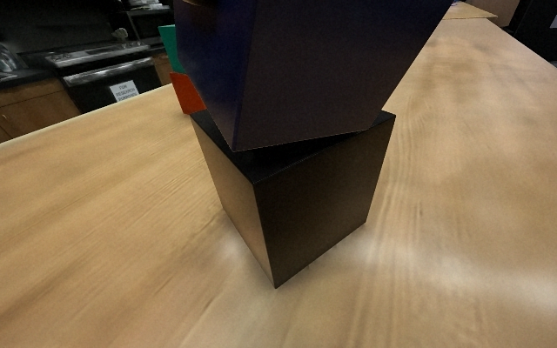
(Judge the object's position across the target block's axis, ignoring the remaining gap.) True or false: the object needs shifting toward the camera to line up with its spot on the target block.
False
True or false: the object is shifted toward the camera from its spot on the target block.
True
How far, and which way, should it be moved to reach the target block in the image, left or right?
3.2 mm right
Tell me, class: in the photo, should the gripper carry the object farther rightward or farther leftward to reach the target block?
It should carry it farther rightward.
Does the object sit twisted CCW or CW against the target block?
It sits twisted 3° CW.
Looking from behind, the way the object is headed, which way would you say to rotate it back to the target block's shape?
Counterclockwise.
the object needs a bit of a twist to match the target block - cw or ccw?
ccw
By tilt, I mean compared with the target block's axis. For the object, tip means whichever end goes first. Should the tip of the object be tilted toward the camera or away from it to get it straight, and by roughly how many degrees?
Toward the camera, 7°
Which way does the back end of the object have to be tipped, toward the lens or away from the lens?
Away from the lens
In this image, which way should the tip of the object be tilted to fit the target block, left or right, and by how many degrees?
Right, 19 degrees
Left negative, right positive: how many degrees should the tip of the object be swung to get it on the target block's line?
19°
